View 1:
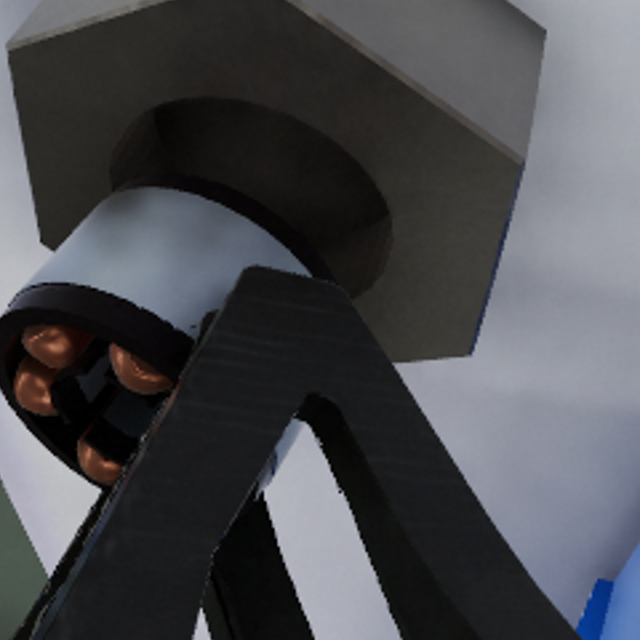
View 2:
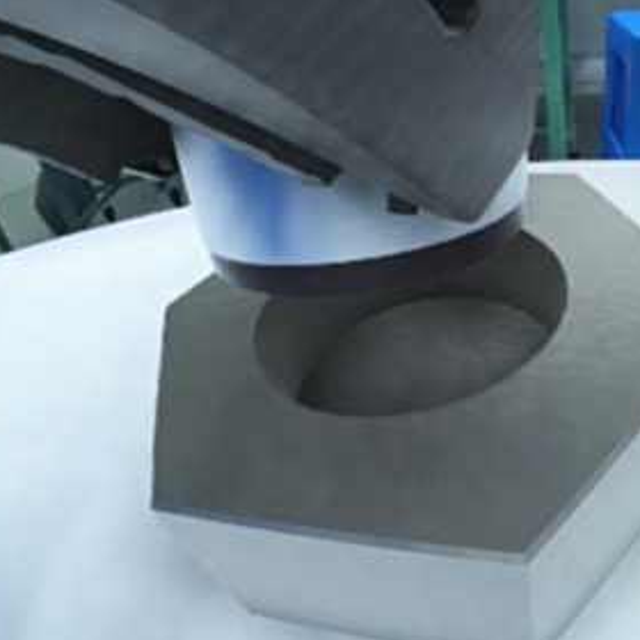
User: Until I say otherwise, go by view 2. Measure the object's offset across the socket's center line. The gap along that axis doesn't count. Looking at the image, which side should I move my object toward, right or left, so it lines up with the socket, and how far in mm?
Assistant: Right, 2.0 mm
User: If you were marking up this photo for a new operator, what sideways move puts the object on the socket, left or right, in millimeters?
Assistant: Right, 2.0 mm
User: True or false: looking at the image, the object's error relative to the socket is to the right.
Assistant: False
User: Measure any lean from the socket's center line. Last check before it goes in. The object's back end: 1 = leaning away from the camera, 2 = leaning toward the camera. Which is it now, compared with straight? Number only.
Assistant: 1
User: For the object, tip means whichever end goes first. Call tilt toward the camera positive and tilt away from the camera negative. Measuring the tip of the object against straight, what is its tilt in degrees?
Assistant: +6°
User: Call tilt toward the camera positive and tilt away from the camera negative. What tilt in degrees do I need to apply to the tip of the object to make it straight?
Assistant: -6°
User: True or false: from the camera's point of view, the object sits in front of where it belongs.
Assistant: False
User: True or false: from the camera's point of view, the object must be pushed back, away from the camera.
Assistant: False
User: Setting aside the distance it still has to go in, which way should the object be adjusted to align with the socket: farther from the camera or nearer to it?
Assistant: Nearer
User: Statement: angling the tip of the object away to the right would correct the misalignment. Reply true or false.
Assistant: true
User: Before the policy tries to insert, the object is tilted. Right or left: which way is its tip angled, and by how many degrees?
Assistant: Left, 7 degrees
